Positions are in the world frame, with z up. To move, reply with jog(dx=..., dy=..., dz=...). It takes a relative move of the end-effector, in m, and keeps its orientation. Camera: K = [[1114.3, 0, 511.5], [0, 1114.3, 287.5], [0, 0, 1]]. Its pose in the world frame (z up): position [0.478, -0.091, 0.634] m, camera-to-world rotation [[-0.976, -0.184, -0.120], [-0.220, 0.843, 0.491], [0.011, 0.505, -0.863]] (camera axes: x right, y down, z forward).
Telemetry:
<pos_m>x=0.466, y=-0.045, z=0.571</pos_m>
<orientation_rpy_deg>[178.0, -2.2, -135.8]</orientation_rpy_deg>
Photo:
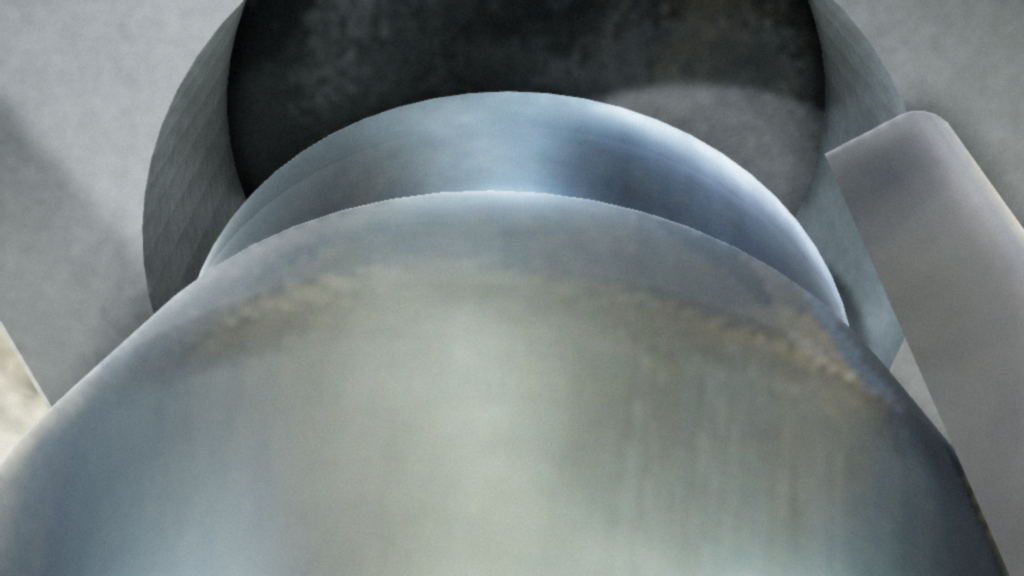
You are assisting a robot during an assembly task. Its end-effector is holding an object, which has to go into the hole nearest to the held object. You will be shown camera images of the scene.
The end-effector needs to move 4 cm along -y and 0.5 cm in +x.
jog(dx=0.005, dy=-0.040, dz=0.000)
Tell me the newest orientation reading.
[178.0, -2.2, -135.8]
